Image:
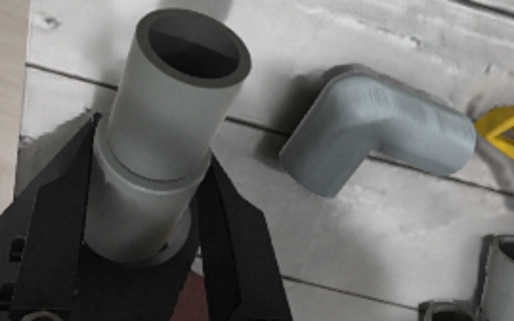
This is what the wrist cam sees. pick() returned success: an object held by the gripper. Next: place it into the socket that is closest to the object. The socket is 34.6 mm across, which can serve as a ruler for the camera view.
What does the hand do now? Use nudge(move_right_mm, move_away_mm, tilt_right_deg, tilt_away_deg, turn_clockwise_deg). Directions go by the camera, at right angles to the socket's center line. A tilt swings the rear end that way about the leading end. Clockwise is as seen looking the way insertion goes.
nudge(3.2, 5.6, -2, 2, 0)
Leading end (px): (125, 212)
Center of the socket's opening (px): (135, 209)
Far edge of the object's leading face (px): (139, 172)
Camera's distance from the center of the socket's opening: 16.3 cm
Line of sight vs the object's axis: 30.6 degrees
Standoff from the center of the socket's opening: 5 mm
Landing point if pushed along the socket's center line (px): (122, 220)
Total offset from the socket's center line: 6 mm
